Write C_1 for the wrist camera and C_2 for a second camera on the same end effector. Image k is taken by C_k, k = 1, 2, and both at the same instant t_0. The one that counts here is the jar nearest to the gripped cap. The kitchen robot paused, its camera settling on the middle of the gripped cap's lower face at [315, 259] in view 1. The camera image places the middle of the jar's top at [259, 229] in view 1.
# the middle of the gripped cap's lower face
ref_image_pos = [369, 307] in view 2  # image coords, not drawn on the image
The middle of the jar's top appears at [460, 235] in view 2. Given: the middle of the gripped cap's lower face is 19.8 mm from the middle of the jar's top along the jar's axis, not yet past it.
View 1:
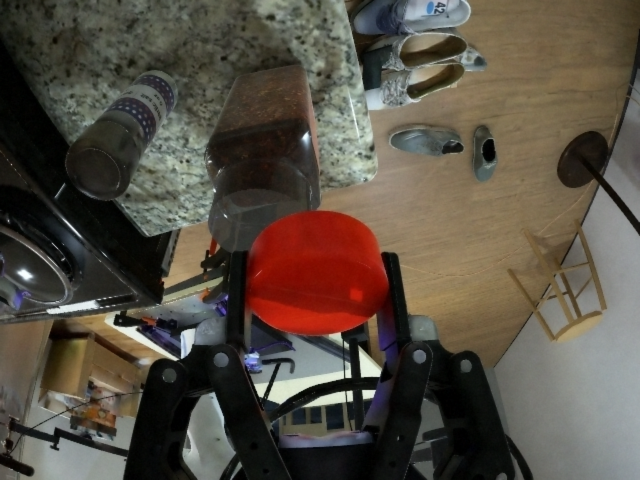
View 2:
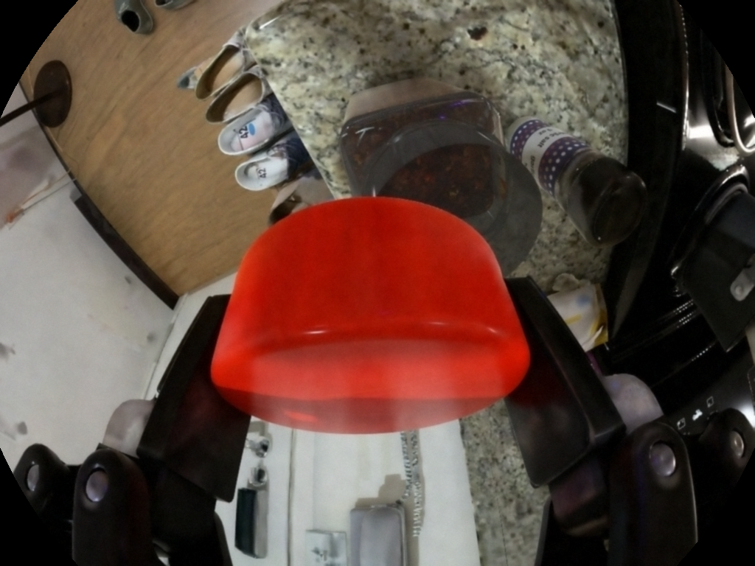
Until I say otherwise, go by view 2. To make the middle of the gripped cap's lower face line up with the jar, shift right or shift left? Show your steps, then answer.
Leading end at [369, 307], jar at [460, 235]
Gap along the axis ≈ 19.8 mm
Pushed straight on, it lands at [366, 250]
Its miss has a component of 95.7 px left
Scale that way ≈ 3.8 px/mm
Offset = 95.7 / 3.8 = 25.2 mm
Final answer: Right
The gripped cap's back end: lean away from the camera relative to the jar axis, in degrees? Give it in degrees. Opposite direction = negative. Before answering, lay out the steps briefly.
If it were straight, the gripped cap would be seen about 49° from end-on
It's seen about 55° from end-on
Its back end leans 55 - 49 = 6° away from the camera, so its leading end points towards the camera
Final answer: 6
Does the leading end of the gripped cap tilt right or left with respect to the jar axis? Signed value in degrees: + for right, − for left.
2
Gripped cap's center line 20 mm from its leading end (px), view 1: [317, 297]
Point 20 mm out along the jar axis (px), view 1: [256, 263]
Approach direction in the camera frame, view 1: [-0.05, -0.76, 0.65]
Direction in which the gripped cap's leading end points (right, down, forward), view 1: [-0.06, -0.69, 0.72]
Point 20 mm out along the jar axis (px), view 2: [485, 288]
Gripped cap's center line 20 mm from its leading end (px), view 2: [373, 398]
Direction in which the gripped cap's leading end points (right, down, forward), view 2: [-0.05, -0.76, 0.65]
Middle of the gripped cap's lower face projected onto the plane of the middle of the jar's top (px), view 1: [313, 225]
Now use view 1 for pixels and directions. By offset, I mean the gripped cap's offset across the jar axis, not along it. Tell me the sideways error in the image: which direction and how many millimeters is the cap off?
Right, 25.1 mm
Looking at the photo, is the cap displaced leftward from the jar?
No
